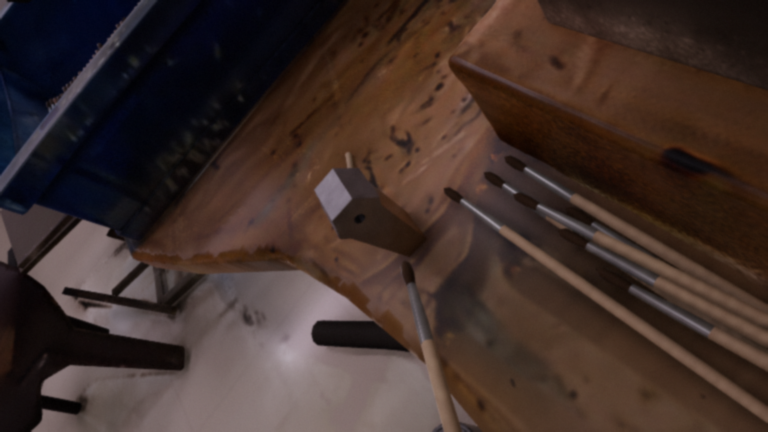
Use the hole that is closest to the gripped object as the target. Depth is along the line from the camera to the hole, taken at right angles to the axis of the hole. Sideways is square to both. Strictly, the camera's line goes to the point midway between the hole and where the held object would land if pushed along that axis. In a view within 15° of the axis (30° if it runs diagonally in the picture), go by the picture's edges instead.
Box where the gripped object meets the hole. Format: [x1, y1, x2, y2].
[330, 180, 450, 300]
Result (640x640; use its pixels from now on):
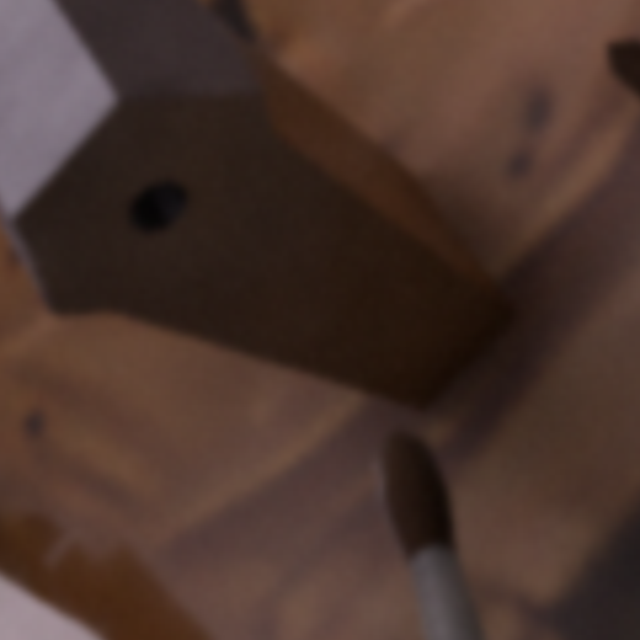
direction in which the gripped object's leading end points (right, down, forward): [-0.16, -0.60, 0.78]
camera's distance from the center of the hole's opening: 26.3 cm

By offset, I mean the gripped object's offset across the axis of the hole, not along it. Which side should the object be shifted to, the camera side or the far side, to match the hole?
The camera side, 7 mm.
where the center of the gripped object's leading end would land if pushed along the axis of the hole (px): (245, 205)
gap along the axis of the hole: 0.035 m
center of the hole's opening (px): (158, 207)

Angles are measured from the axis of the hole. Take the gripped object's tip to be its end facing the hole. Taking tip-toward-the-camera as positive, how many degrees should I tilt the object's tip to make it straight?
12 degrees

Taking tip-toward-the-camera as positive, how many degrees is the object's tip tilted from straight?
-12 degrees
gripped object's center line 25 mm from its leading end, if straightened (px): (522, 617)
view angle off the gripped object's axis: 44°

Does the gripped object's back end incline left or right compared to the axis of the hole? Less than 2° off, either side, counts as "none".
left

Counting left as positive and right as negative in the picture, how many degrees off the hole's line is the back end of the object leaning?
13°
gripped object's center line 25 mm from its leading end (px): (449, 617)

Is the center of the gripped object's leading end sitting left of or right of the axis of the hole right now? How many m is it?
right, 0.008 m

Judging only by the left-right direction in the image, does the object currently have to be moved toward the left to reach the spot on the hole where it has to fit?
Yes
